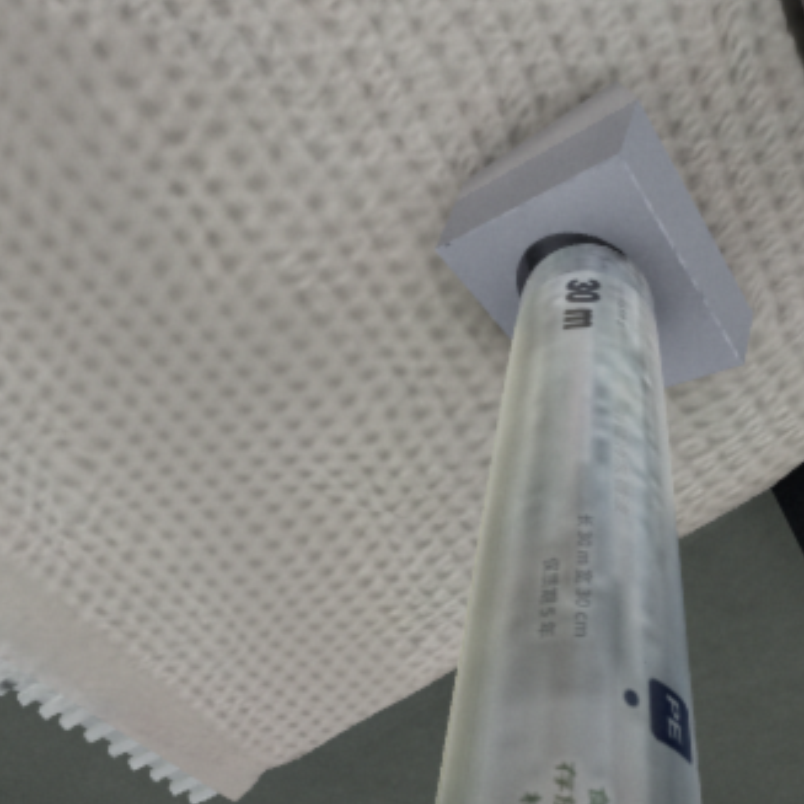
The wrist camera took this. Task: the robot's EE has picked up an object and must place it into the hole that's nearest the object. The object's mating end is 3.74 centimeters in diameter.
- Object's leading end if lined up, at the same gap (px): (577, 308)

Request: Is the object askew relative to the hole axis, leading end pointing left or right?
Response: Left
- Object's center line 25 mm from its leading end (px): (585, 356)
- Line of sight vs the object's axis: 26°
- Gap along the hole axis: 6.0 mm
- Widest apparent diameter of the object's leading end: 132 px
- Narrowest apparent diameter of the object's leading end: 128 px
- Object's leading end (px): (587, 310)

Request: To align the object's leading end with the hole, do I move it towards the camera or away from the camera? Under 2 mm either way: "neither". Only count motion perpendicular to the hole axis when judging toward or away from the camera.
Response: neither
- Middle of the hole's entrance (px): (581, 293)
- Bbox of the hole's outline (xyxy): [516, 232, 648, 346]

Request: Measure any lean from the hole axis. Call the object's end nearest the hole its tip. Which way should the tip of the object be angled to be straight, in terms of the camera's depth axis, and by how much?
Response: Toward the camera, 19°

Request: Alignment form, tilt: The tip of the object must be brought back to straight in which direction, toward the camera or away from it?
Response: The tip must be brought back 19° toward the camera.
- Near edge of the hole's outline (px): (599, 238)
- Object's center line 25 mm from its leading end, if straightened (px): (566, 377)
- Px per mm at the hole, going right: 3.6
